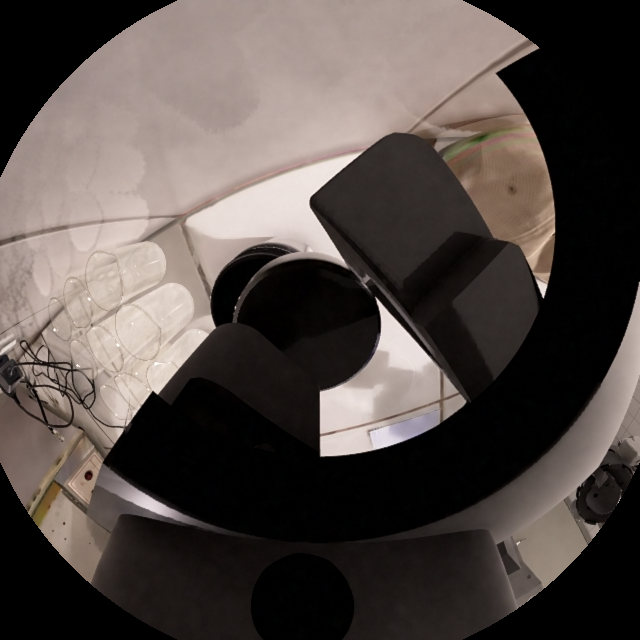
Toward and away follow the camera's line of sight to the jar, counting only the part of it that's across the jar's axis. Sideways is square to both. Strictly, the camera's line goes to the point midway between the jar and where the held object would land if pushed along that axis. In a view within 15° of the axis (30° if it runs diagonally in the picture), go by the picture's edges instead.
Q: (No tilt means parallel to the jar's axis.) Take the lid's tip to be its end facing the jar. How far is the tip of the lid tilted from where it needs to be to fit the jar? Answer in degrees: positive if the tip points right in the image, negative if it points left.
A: -4°
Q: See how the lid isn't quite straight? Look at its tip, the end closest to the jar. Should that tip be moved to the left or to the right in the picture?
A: Right
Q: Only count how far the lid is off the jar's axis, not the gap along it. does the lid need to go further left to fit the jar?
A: yes
